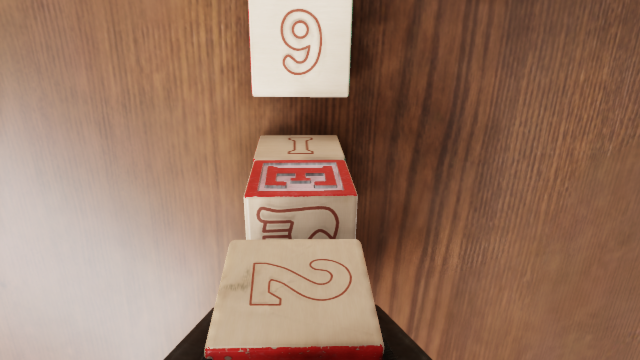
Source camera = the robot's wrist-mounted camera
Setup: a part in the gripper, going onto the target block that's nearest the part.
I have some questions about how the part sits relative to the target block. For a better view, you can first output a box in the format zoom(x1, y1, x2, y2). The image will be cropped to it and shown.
zoom(210, 130, 440, 360)
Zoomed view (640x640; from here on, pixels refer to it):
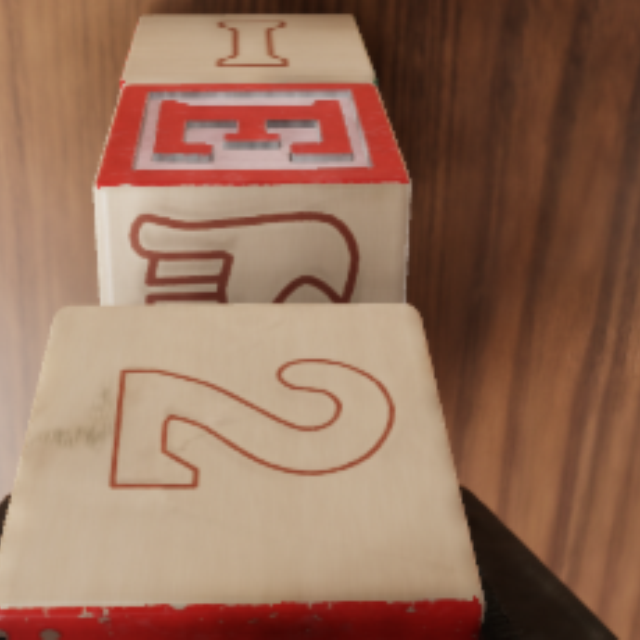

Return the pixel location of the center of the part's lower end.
(238, 438)

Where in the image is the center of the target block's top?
(254, 327)

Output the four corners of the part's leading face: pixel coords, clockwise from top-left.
(52, 300), (421, 299), (397, 555), (76, 561)

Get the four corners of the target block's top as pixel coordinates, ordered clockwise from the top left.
(90, 184), (413, 180), (400, 454), (107, 462)

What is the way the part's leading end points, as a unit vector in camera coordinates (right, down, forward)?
[-0.05, -0.47, 0.88]

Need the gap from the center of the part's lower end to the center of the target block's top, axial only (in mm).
11 mm

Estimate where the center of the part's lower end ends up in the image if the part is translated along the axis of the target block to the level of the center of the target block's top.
(238, 368)

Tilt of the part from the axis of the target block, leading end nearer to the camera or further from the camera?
Nearer

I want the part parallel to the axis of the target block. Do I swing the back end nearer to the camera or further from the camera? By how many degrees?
Nearer, 7°

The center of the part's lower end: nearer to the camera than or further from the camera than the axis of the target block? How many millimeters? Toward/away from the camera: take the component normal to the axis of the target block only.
Further, 5 mm

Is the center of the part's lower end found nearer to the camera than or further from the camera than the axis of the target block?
Further

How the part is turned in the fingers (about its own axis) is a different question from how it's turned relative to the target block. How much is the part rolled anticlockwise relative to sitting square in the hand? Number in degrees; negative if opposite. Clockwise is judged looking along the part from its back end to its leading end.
1
